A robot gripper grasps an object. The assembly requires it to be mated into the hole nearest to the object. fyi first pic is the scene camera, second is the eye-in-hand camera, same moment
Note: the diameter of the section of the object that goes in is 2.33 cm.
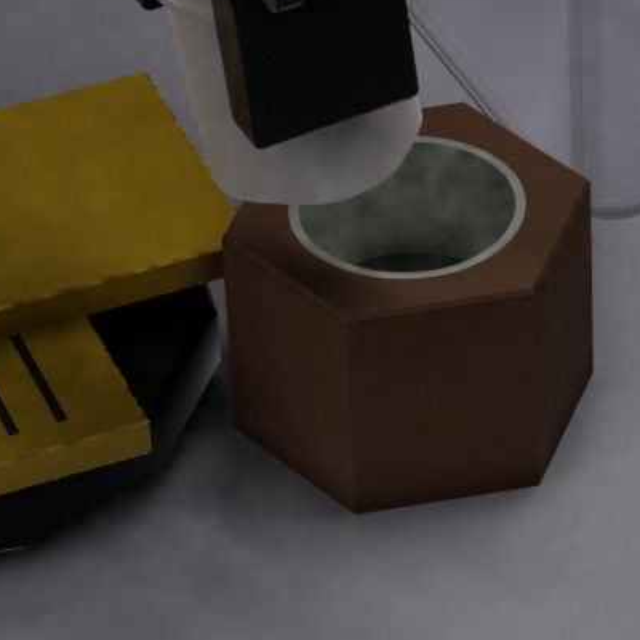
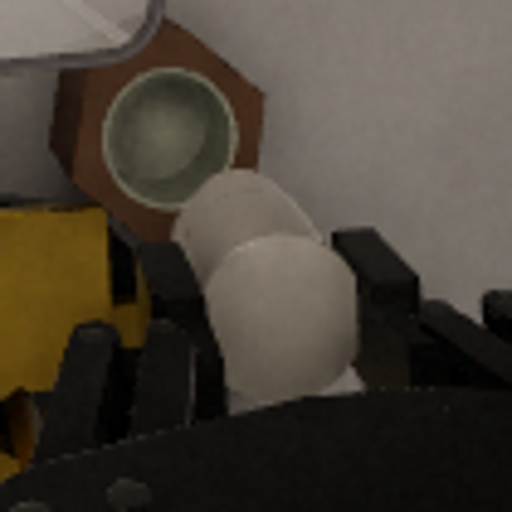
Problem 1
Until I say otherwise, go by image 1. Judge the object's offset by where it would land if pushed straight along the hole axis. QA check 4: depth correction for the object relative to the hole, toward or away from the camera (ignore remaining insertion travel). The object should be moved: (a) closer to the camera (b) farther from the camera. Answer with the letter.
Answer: b
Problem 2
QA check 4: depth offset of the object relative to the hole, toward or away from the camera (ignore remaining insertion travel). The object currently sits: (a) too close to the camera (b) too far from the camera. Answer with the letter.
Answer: a
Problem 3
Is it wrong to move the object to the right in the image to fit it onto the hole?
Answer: No
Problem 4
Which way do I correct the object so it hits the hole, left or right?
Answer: right
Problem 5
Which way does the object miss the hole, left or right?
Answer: left
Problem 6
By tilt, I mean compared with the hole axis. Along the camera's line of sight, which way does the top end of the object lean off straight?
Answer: Away from the camera
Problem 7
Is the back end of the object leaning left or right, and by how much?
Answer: Left, 9.1°
